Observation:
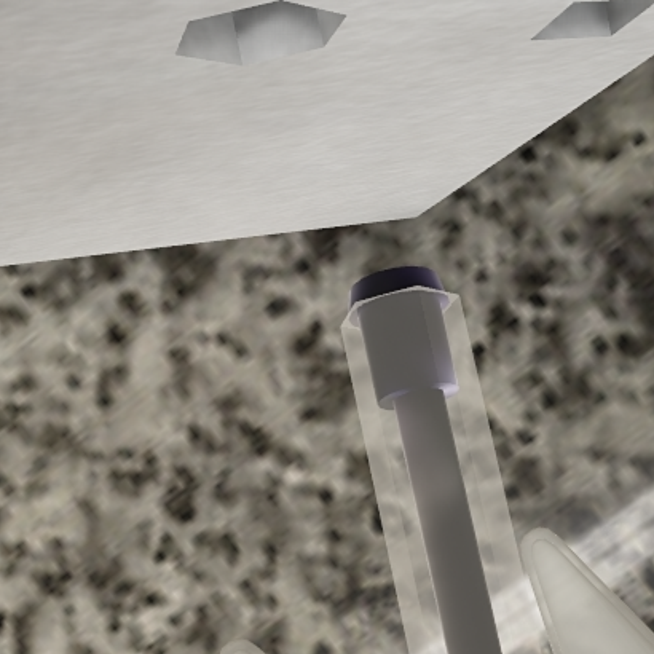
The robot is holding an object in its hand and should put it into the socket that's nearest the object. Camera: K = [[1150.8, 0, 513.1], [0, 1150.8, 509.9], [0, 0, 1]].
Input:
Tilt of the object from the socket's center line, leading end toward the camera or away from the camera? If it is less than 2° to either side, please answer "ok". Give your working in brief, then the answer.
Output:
If it were straight, the object would be seen about 83° from end-on
It's seen about 69° from end-on
Its back end leans 83 - 69 = 14° toward the camera, so its leading end points away from the camera
Answer: away
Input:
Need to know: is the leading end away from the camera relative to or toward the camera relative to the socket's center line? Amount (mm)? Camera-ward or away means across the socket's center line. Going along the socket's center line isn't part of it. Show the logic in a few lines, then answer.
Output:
Leading end at (393, 282), socket at (260, 35)
Gap along the axis ≈ 17.2 mm
Pushed straight in, it lands at (339, 19)
Its miss has a component of 3.3 px toward the camera
Scale that way ≈ 5.49 px/mm
Offset = 3.3 / 5.49 = 0.6 mm
Answer: toward, 0.6 mm
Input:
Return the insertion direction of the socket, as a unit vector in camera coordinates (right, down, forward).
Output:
[-0.19, -0.98, -0.09]
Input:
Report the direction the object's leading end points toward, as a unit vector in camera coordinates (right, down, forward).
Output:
[-0.22, -0.96, 0.16]
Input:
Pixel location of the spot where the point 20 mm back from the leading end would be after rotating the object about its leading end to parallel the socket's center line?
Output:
(453, 576)
